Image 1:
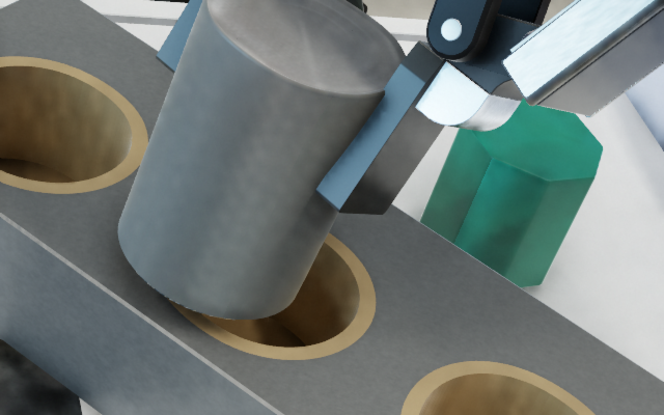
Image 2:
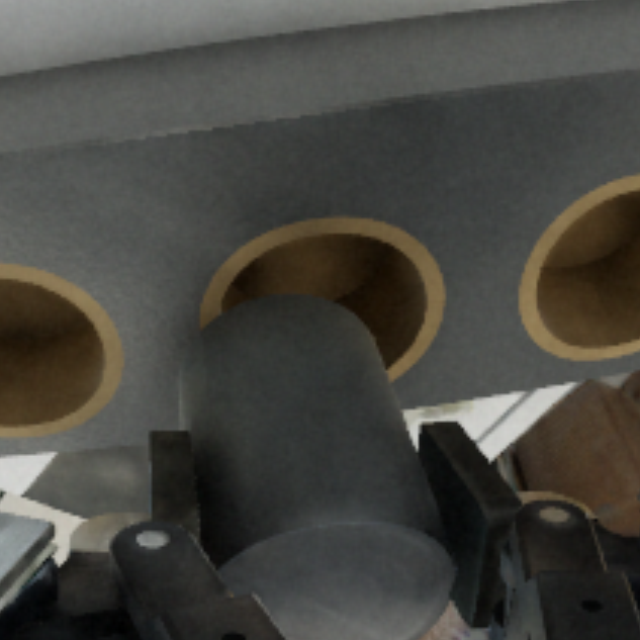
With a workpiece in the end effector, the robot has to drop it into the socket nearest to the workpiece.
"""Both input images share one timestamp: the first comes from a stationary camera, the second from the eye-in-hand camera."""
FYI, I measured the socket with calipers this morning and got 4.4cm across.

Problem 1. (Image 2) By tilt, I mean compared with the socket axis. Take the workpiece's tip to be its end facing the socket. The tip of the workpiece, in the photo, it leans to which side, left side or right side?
left
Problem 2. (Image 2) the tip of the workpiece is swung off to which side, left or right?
left
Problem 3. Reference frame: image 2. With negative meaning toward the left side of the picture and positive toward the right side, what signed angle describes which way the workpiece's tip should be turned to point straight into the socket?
+2.7°
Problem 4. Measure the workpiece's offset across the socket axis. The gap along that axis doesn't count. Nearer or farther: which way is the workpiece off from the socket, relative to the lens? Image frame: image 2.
Farther
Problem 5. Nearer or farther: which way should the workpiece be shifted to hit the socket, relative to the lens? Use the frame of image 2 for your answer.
Nearer
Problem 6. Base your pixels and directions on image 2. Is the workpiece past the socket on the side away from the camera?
Yes
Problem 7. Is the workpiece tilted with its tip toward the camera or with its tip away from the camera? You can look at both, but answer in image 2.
It's tilted 5.9° with its tip away from the camera.
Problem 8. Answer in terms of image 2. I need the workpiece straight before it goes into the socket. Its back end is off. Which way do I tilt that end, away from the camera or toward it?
Away from the camera.
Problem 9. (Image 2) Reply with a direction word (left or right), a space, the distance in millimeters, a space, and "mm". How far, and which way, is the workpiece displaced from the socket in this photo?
left 11.2 mm
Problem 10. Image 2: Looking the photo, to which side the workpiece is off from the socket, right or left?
Left
